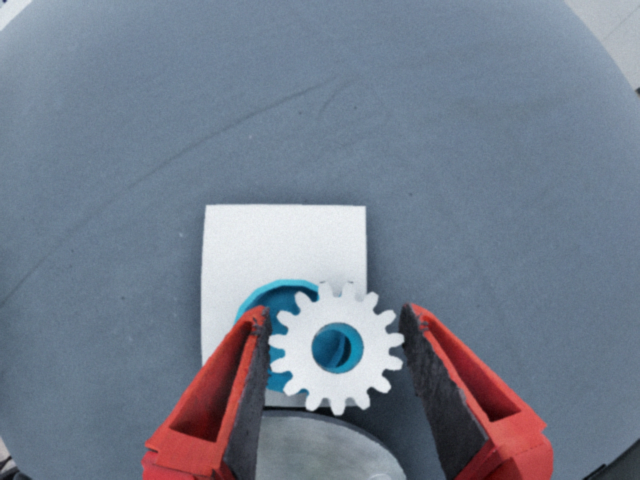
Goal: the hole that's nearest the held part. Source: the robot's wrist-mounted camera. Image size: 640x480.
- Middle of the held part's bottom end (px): [331, 348]
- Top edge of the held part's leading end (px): [330, 295]
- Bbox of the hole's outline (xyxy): [238, 285, 345, 388]
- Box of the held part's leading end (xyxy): [276, 296, 384, 402]
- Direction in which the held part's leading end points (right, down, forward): [-0.03, 0.38, 0.92]
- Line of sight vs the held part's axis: 4°
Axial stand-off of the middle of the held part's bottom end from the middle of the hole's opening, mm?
Can't tell exactly when looking along the axis: roughly 0 to 12 mm. A look from the side would settle it.
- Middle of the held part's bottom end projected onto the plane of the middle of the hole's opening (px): [329, 343]
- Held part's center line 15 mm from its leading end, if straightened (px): [335, 358]
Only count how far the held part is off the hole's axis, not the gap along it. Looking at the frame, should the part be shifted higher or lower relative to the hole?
Higher
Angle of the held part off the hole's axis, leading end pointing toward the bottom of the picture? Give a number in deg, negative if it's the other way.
14
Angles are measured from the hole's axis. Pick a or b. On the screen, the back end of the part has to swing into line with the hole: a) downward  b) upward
a
